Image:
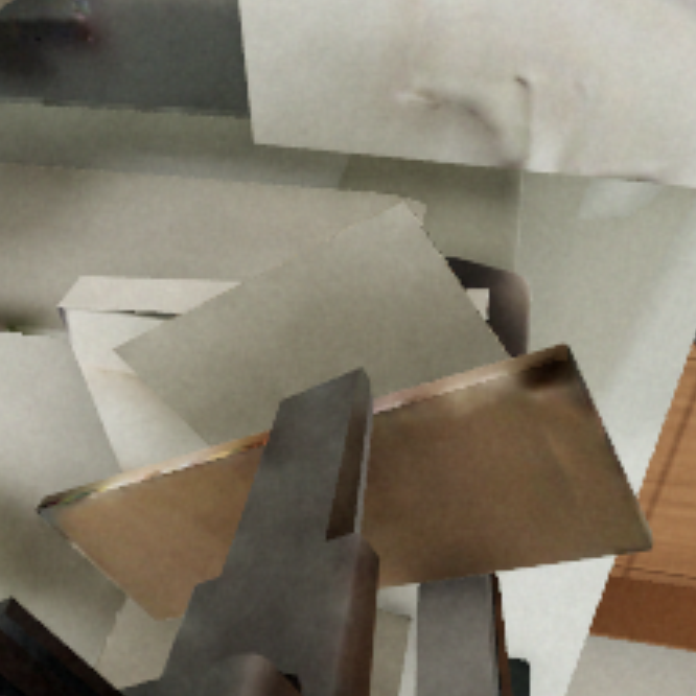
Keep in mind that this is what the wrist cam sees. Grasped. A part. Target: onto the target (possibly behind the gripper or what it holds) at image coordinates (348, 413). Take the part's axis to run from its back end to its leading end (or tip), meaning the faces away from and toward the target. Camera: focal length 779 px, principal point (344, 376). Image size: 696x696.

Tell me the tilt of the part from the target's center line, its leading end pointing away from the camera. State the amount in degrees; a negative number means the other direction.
3
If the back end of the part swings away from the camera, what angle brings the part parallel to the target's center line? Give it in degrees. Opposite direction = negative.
3
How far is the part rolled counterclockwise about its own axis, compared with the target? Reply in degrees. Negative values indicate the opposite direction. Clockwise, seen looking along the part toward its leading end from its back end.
-5
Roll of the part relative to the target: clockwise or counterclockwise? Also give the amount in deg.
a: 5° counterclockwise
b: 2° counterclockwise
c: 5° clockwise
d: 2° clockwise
c
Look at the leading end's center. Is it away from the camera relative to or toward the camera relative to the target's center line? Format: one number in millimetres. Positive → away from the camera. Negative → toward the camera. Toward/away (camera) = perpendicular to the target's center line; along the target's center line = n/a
-10
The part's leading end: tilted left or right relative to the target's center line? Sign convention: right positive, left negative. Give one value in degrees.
1
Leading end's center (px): (316, 510)
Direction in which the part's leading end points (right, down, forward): [0.20, -0.61, 0.76]
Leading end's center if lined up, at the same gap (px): (315, 535)
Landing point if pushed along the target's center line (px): (350, 388)
